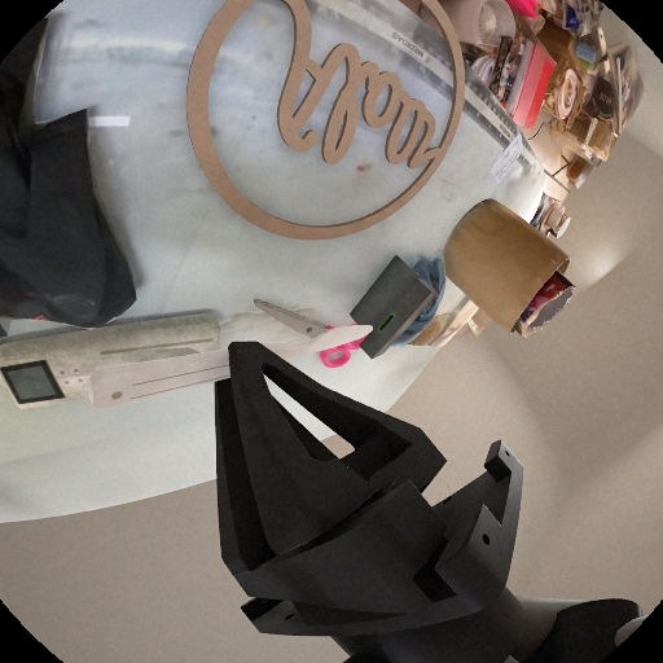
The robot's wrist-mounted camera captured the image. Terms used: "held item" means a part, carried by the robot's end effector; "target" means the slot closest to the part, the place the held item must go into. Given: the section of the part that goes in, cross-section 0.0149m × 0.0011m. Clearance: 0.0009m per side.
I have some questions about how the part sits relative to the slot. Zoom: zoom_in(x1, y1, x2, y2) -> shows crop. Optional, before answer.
zoom_in(300, 270, 430, 400)
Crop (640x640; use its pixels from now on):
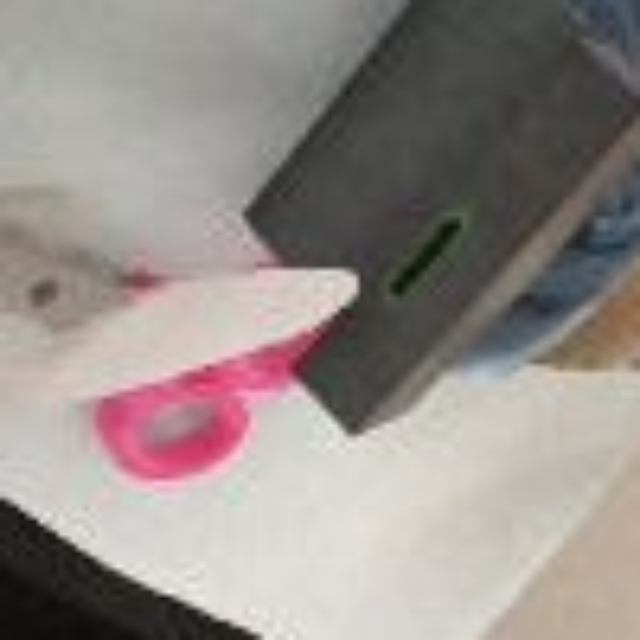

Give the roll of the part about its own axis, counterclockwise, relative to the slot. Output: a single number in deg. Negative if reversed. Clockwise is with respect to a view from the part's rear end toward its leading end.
1

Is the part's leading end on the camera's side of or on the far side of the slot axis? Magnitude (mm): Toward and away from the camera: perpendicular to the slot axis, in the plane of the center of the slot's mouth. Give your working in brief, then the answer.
Leading end at (349, 296), slot at (425, 258)
Gap along the axis ≈ 10.2 mm
Pushed straight in, it lands at (374, 290)
Its miss has a component of 57.0 px away from the camera
Scale that way ≈ 5.69 px/mm
Offset = 57.0 / 5.69 = 10.0 mm
=> 10.0 mm to the far side

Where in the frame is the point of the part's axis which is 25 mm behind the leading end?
(278, 311)

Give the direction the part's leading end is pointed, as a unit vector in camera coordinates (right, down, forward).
[0.52, -0.09, 0.85]

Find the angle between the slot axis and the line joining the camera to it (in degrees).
21
